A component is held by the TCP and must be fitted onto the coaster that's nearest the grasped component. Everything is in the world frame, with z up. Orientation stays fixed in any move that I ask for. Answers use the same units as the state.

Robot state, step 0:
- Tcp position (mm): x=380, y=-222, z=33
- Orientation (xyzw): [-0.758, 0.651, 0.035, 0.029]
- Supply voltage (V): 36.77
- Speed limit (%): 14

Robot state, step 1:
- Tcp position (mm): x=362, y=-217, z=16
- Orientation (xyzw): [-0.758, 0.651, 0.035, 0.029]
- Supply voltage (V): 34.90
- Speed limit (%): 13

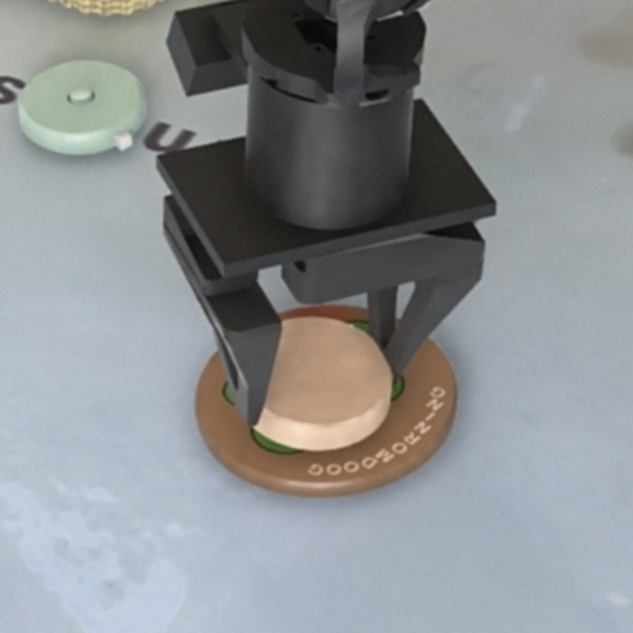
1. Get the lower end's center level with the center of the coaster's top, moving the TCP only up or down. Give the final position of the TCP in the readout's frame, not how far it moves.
x=362, y=-217, z=10
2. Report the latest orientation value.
[-0.758, 0.651, 0.035, 0.029]
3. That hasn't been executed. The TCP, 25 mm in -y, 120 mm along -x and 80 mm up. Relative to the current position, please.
x=-120, y=-25, z=80
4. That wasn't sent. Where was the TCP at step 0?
x=380, y=-222, z=33
